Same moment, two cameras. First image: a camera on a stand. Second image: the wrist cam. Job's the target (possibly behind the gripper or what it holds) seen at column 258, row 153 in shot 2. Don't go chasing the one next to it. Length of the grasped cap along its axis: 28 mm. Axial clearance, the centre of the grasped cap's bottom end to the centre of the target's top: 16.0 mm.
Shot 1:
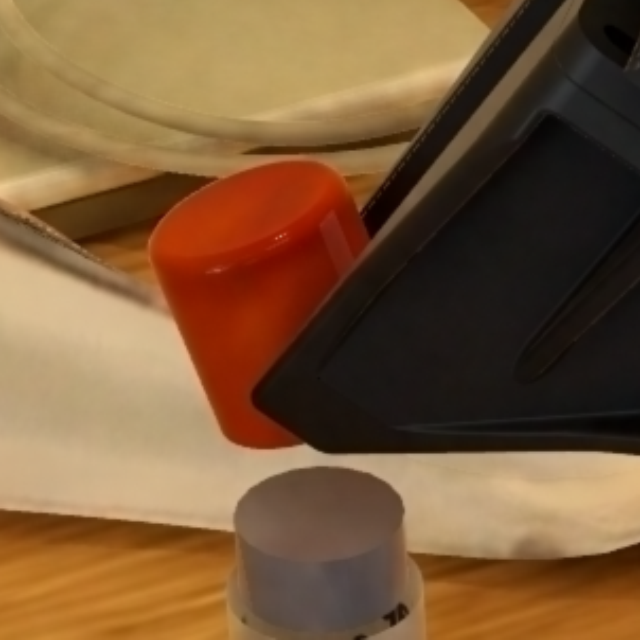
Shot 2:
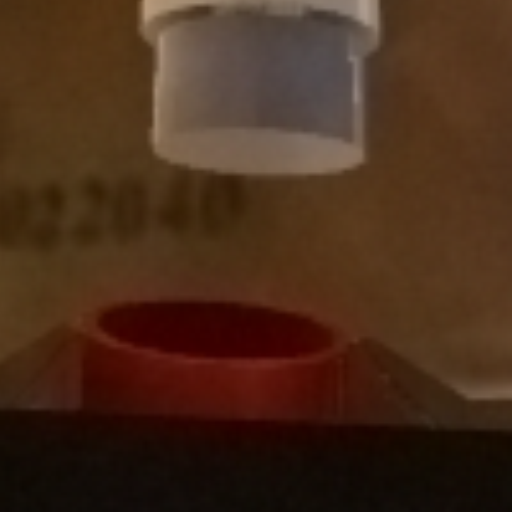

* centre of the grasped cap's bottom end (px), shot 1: (319, 392)
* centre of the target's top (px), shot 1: (318, 513)
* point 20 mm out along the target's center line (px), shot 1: (311, 381)
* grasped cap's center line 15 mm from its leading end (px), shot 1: (278, 291)
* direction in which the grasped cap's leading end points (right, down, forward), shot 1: [0.36, 0.86, 0.36]
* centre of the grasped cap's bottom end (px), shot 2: (216, 328)
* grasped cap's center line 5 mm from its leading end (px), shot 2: (213, 386)
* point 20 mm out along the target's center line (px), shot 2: (252, 377)
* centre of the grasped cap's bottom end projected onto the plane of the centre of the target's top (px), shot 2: (223, 151)
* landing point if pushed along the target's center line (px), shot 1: (325, 497)
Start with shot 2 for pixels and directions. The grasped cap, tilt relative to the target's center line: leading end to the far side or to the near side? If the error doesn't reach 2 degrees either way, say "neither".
near side
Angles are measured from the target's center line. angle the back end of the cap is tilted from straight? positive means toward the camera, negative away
-18°
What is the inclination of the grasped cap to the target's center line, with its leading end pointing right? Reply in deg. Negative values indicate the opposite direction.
+1
